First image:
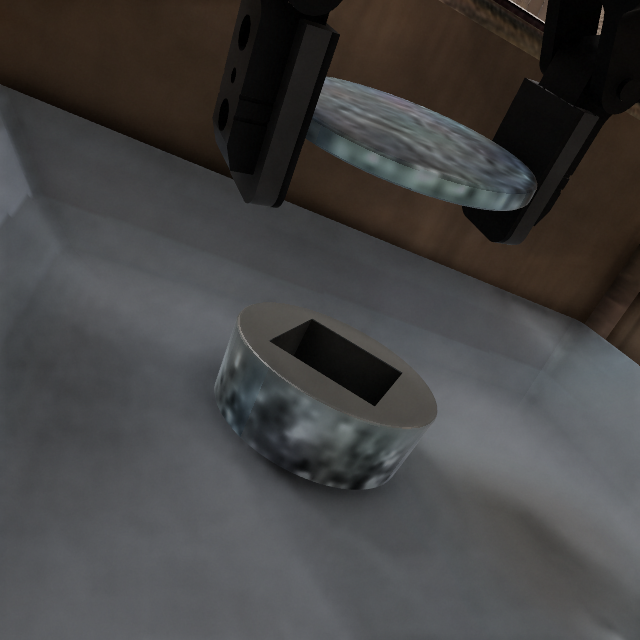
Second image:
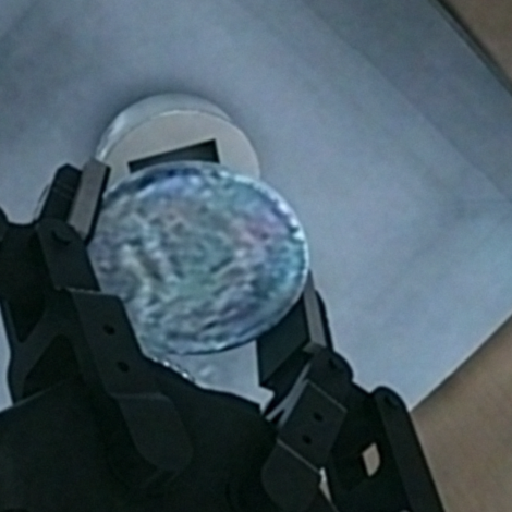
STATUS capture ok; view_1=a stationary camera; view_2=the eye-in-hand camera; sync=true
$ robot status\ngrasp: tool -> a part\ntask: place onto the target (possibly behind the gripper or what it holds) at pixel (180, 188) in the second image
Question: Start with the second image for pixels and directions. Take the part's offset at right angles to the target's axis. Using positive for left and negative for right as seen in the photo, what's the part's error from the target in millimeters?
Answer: +5.6 mm
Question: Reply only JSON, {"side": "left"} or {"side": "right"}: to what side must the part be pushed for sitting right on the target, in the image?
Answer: {"side": "right"}
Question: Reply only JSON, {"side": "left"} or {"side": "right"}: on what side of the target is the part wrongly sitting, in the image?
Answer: {"side": "left"}
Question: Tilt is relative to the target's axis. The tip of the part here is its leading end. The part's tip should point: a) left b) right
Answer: a
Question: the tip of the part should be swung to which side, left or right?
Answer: left
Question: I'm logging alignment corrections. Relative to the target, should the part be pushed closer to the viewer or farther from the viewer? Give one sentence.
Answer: It should be pushed farther from the viewer.
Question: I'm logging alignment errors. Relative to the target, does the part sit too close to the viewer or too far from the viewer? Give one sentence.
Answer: It sits too close to the viewer.
